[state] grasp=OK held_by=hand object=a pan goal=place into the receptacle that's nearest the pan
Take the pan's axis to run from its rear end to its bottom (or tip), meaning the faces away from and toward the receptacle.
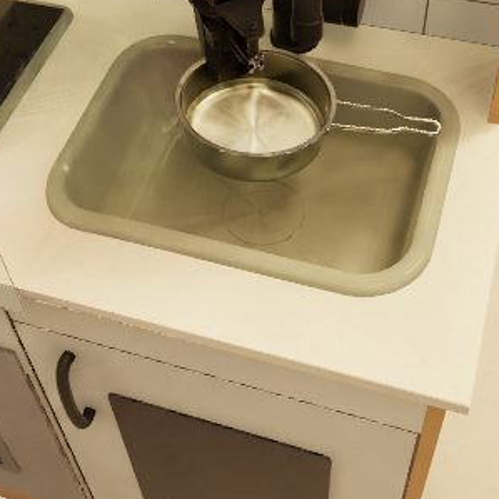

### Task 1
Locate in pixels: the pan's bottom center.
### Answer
[253, 131]

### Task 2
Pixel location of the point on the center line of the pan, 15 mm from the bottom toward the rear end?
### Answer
[254, 115]

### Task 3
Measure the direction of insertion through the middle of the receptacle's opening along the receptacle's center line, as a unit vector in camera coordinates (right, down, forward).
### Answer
[0.07, 0.65, 0.76]

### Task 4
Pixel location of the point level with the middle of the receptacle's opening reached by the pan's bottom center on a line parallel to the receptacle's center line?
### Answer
[254, 141]

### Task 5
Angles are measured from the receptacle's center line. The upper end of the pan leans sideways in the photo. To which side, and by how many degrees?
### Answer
Right, 4°

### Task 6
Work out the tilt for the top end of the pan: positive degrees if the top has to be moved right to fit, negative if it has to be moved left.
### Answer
-4°
